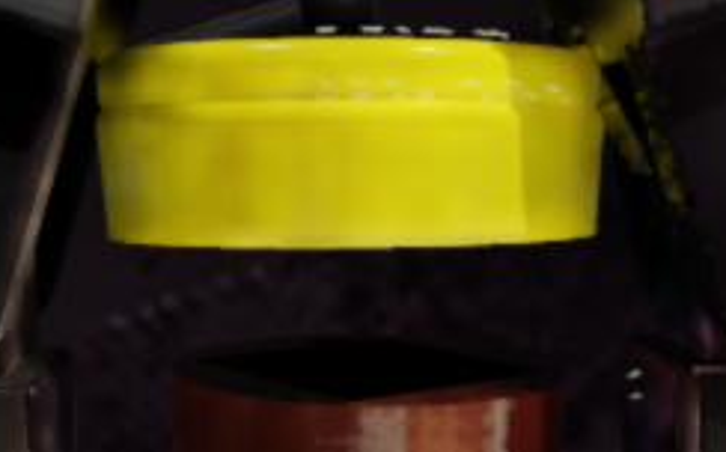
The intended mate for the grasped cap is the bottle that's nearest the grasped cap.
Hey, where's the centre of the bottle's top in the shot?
(369, 365)
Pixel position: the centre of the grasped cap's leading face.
(355, 233)
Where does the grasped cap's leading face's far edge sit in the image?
(357, 223)
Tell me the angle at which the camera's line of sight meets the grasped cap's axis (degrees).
87
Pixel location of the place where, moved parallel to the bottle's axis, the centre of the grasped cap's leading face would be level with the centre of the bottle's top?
(353, 362)
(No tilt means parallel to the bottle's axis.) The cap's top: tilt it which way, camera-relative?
Toward the camera.
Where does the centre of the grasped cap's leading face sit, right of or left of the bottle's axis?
Left
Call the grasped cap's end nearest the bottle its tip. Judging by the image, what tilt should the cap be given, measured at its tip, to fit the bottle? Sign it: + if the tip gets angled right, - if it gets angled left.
-2°
